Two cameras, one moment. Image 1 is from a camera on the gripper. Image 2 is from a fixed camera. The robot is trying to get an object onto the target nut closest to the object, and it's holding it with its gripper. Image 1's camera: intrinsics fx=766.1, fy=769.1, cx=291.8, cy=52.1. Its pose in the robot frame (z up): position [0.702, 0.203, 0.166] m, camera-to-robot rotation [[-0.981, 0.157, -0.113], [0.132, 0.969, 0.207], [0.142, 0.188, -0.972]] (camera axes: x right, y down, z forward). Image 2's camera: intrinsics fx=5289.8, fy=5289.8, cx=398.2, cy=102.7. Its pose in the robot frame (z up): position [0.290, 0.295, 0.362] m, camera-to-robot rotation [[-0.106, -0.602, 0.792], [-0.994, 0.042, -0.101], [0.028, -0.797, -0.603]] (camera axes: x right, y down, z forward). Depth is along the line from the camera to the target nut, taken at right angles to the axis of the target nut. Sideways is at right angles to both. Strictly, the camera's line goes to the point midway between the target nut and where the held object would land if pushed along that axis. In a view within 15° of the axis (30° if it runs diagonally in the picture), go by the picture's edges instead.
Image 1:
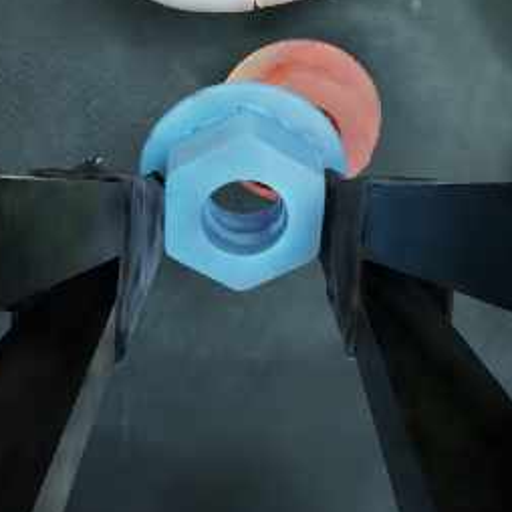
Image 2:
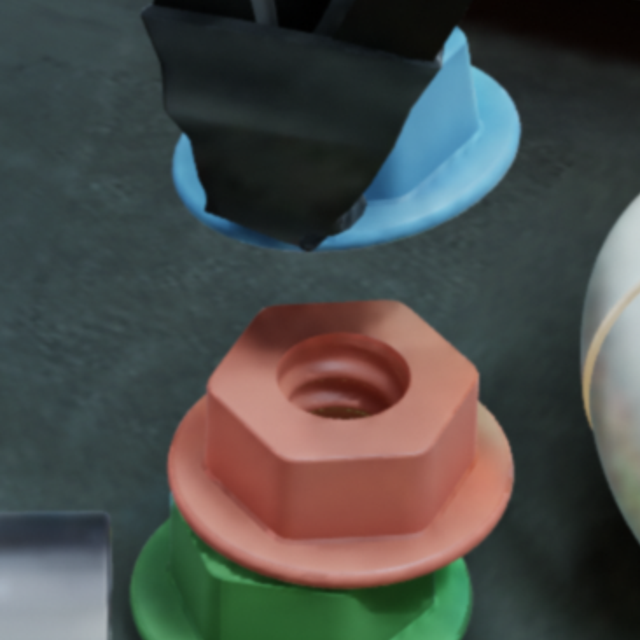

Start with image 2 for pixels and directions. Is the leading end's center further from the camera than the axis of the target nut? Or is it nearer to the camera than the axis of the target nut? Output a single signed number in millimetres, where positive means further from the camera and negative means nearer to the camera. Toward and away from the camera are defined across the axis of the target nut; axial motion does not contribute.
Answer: 13
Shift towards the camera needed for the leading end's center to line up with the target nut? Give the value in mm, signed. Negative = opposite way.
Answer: 13
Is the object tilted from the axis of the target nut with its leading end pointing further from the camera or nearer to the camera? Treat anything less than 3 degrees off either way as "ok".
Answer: Nearer
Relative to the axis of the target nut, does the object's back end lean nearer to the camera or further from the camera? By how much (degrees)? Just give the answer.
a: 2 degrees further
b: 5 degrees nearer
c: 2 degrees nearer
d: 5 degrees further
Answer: d
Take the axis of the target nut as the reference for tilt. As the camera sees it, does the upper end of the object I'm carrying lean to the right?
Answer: No
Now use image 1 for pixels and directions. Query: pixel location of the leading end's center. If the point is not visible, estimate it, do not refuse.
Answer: [244, 175]
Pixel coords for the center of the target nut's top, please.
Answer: [308, 139]
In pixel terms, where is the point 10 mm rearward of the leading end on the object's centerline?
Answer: [244, 207]
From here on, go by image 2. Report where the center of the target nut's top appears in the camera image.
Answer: [342, 375]
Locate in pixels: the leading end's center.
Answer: [347, 158]
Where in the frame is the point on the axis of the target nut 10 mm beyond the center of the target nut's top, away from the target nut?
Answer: [344, 296]
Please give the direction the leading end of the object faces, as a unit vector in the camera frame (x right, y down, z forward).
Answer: [0.13, 0.84, 0.53]
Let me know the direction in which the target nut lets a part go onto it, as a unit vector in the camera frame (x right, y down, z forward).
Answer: [-0.03, 0.80, 0.60]
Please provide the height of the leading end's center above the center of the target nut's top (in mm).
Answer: 17
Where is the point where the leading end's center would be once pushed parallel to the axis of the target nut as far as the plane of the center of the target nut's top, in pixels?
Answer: [344, 289]
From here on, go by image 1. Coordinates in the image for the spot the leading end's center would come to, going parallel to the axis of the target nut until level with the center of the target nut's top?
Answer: [237, 144]
